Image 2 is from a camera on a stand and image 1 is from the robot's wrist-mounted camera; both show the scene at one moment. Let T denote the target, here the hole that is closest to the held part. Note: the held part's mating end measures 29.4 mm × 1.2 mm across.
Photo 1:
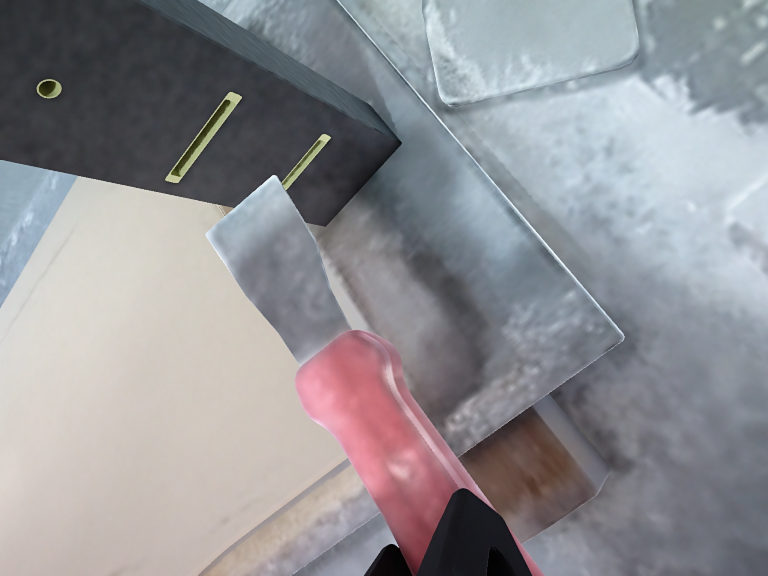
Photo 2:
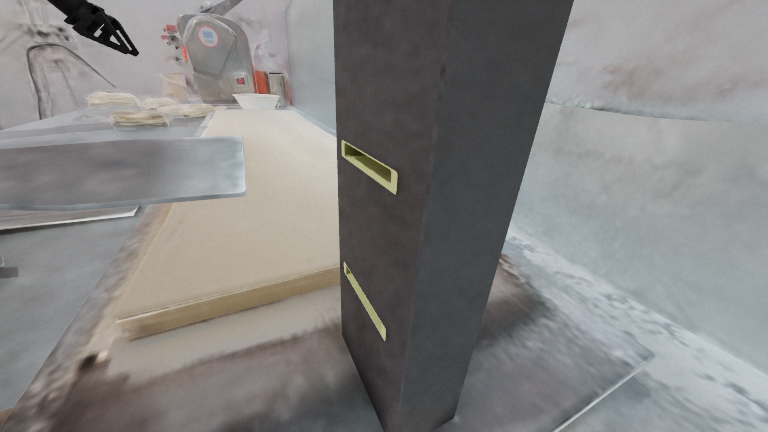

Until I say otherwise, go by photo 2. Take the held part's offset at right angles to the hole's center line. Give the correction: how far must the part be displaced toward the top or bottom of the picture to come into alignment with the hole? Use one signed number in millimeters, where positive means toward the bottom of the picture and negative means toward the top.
+3 mm

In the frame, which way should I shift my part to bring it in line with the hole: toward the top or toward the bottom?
bottom
